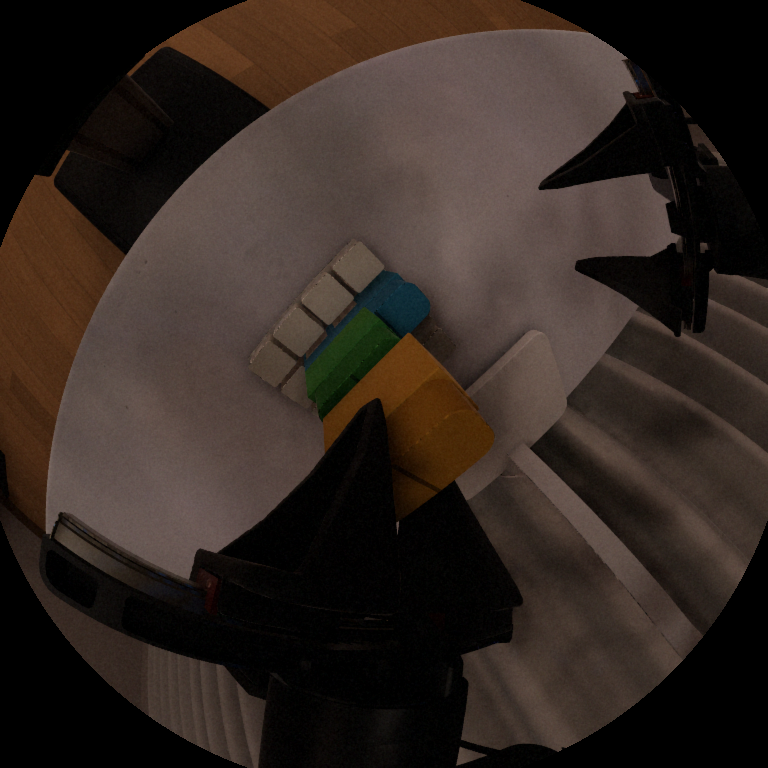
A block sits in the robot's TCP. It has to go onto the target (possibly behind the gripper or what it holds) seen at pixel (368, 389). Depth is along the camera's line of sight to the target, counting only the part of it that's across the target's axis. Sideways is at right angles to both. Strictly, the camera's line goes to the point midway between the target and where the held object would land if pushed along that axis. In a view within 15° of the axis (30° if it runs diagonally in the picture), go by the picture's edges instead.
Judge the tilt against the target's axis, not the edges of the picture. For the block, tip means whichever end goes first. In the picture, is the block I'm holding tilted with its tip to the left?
No
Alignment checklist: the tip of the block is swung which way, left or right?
right
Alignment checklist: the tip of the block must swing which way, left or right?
left
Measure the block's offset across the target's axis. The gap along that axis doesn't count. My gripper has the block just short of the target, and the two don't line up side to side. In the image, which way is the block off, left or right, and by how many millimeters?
Right, 5.4 mm
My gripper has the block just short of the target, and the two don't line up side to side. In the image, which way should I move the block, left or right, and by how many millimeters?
Left, 5.4 mm
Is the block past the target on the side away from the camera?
Yes
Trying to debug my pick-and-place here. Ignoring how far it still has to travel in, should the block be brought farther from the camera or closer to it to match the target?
Closer
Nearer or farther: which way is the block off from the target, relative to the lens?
Farther
